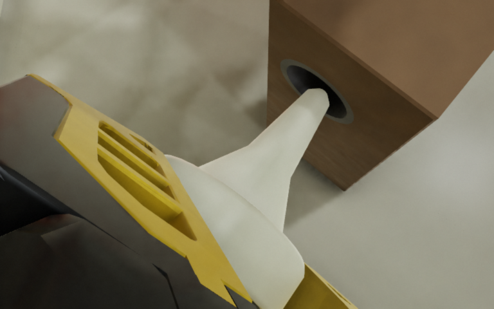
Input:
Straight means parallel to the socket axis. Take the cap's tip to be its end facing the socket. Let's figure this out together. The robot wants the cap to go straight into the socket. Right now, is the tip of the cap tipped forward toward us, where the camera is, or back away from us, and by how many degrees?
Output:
Back away from us, 11 degrees.
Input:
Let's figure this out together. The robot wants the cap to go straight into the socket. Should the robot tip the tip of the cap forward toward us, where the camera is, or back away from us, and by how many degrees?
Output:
Forward toward us, 11 degrees.
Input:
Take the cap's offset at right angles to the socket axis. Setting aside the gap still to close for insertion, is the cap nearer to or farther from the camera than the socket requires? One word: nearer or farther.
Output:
nearer
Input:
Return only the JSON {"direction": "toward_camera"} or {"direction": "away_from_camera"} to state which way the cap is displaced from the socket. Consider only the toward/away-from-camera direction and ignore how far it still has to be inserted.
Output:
{"direction": "toward_camera"}
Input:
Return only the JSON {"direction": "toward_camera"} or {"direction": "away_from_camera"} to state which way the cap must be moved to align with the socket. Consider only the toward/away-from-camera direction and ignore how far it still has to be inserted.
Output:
{"direction": "away_from_camera"}
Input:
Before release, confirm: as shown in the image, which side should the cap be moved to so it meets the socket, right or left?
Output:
Left
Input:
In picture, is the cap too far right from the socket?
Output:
Yes
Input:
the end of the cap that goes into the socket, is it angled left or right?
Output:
left
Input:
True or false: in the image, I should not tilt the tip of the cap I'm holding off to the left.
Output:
True
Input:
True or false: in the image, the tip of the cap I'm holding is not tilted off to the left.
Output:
False
